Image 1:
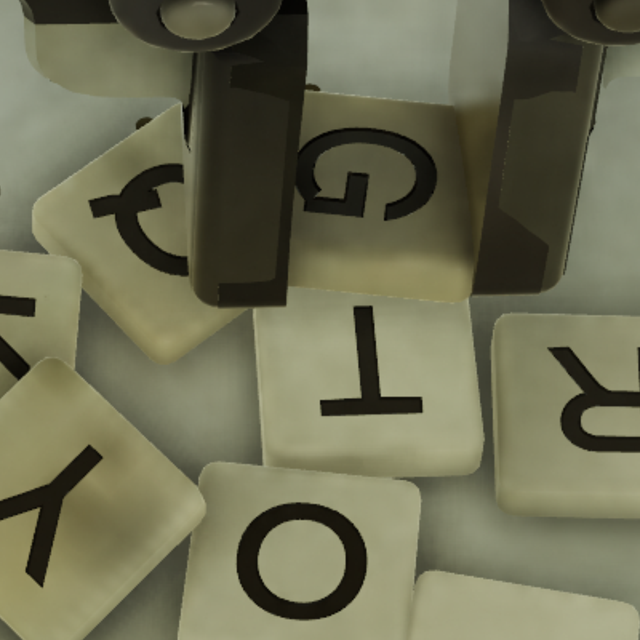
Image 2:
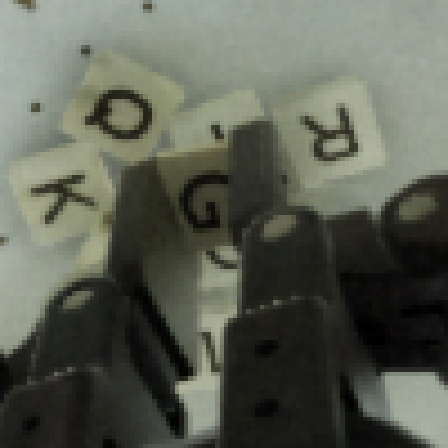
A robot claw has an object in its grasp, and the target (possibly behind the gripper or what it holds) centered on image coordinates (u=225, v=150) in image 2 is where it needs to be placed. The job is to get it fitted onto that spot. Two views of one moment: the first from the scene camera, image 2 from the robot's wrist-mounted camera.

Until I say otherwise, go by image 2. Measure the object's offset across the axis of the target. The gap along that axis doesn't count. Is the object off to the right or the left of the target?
It's off to the left.

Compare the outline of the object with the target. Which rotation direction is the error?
Clockwise

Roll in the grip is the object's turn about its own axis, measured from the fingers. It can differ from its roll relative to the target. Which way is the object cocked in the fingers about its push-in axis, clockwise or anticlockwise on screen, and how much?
clockwise, 10°

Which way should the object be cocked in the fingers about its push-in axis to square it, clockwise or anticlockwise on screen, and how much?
anticlockwise, 10°

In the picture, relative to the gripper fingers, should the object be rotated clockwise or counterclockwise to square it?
It should be rotated counterclockwise.

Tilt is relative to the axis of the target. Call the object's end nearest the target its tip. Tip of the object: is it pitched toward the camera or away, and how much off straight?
Away, 7°

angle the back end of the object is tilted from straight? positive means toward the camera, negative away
+7°

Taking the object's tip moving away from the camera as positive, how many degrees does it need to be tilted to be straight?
-7°

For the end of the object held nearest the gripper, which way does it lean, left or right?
left
